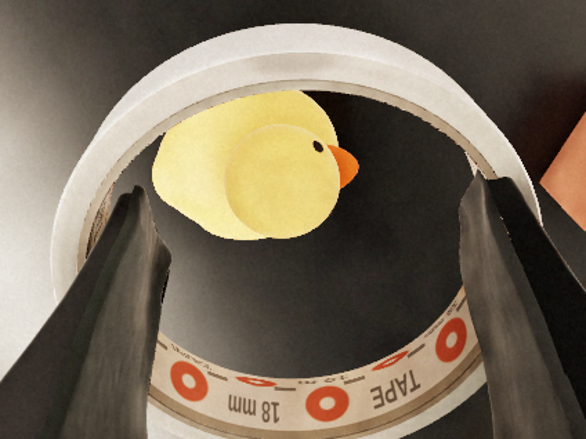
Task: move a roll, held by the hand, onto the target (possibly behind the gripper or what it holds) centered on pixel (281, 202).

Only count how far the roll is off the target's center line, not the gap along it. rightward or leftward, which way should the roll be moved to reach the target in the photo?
leftward

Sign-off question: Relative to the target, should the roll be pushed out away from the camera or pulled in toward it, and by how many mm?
In toward the camera, 2.4 mm

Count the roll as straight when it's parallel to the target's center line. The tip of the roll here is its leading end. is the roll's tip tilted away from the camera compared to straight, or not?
no

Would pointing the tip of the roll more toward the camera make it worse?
Yes
